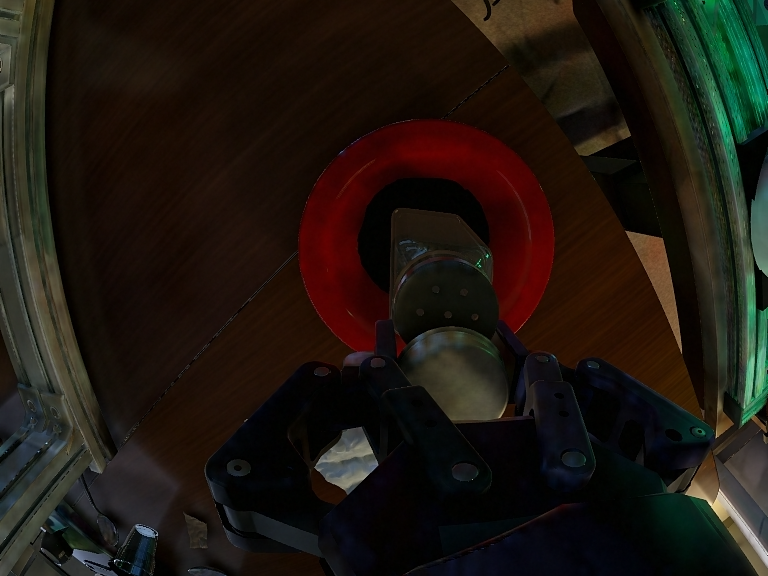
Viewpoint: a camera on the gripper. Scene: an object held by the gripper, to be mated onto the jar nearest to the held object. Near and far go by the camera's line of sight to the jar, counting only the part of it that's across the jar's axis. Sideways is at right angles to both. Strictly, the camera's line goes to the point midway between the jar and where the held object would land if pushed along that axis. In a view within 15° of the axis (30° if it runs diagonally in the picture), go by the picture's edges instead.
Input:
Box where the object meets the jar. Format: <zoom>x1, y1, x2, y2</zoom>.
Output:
<zoom>260, 180, 610, 530</zoom>
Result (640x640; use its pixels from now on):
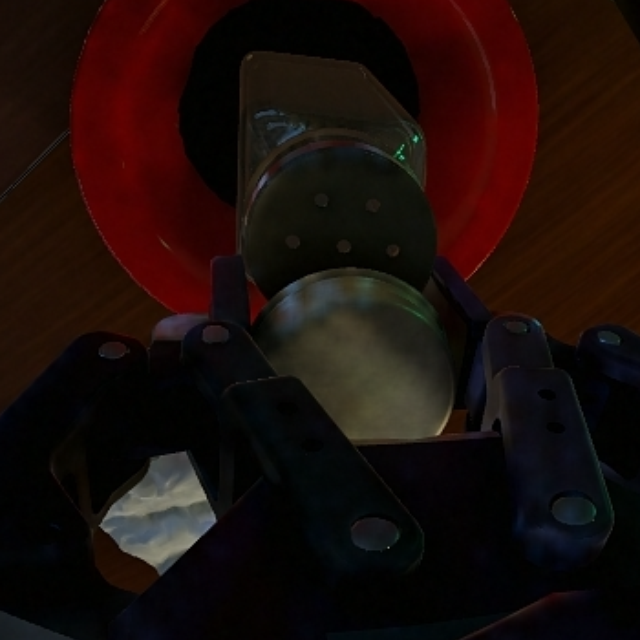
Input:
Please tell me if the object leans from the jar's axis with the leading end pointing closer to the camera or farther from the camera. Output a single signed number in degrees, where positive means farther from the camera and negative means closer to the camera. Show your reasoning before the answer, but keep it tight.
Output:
If it were straight, the object would be seen about 34° from end-on
It's seen about 34° from end-on
Its back end leans 34 - 34 = 0°
Answer: 0
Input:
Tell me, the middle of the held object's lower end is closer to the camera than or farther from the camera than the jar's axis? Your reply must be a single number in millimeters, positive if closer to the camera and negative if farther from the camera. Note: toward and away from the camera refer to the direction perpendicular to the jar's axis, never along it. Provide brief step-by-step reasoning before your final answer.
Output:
Leading end at x=347, y=366, jar at x=343, y=247
Gap along the axis ≈ 5.6 mm
Pushed straight on, it lands at x=343, y=353
Its miss has a component of 99.8 px farther from the camera
Scale that way ≈ 4.08 px/mm
Offset = 99.8 / 4.08 = 24.5 mm
Answer: -24.5
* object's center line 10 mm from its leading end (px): x=356, y=392
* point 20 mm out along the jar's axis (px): x=360, y=290
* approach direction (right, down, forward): [0.00, -0.32, 0.95]
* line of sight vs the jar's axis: 25 degrees
